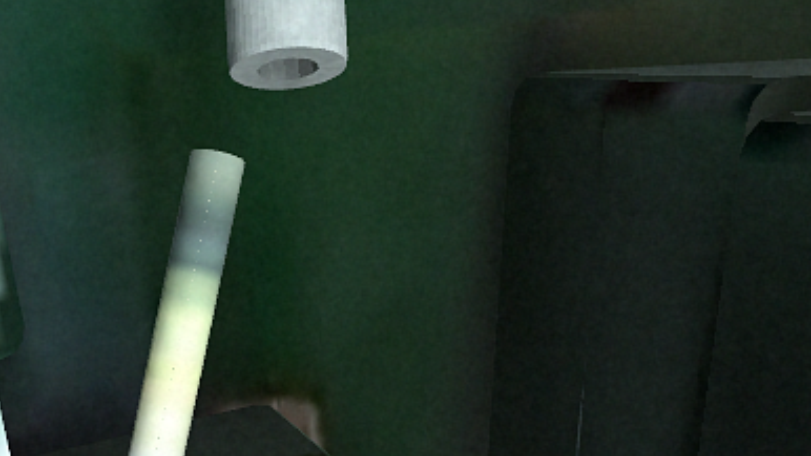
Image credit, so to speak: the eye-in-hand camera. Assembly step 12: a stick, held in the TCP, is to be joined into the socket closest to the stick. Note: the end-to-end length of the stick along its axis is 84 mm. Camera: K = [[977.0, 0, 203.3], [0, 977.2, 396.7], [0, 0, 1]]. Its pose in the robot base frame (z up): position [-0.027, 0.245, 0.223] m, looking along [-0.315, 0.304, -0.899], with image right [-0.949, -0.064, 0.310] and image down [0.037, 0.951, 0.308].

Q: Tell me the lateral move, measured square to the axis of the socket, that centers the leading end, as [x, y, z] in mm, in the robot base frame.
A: [-7.8, 0.5, -1.4]

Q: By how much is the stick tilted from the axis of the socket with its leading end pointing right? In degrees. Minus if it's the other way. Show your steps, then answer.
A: Leading end at [217, 156]
20 mm back along its center line: [171, 381]
If it were straight, that would be at [228, 385]
The difference has a component of 57.9 px left
At about 11.43 px/mm, that's 57.9 / 11.43 = 5.1 mm
Its back end leans asin(5.1 / 20) = 15° that way, so its leading end points right
Answer: +15

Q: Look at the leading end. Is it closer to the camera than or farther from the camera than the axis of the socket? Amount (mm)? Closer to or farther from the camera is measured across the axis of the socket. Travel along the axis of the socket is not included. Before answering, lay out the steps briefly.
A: Leading end at [217, 156], socket at [287, 69]
Gap along the axis ≈ 8.8 mm
Pushed straight in, it lands at [213, 57]
Its miss has a component of 17.7 px closer to the camera
Scale that way ≈ 4.08 px/mm
Offset = 17.7 / 4.08 = 4.3 mm
Answer: Closer, 4.3 mm

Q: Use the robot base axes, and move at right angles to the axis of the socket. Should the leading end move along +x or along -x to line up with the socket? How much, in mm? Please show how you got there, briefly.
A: Move right ≈ 6.6 mm, along [-0.93, -0.13, 0.35]
Move farther from the camera ≈ 4.4 mm, along [-0.38, 0.32, -0.87]
x: 6.6 × -0.93 + 4.4 × -0.38 = -7.8 mm
Answer: -x, 7.8 mm

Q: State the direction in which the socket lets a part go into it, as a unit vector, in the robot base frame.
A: [0.00, -0.94, -0.35]

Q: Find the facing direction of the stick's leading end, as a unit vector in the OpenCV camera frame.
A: [0.20, -0.98, -0.03]
